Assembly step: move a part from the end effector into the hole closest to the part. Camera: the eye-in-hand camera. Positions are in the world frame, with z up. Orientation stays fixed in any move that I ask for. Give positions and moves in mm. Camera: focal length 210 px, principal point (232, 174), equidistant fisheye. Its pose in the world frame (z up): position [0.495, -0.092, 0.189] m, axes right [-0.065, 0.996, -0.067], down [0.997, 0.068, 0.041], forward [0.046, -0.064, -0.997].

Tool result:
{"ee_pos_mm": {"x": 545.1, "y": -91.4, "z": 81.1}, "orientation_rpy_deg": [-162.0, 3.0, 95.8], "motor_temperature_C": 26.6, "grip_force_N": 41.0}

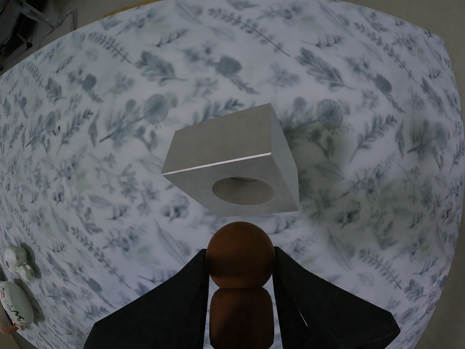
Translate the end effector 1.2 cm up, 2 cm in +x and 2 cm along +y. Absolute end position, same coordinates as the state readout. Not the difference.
{"x": 565.1, "y": -71.4, "z": 93.1}
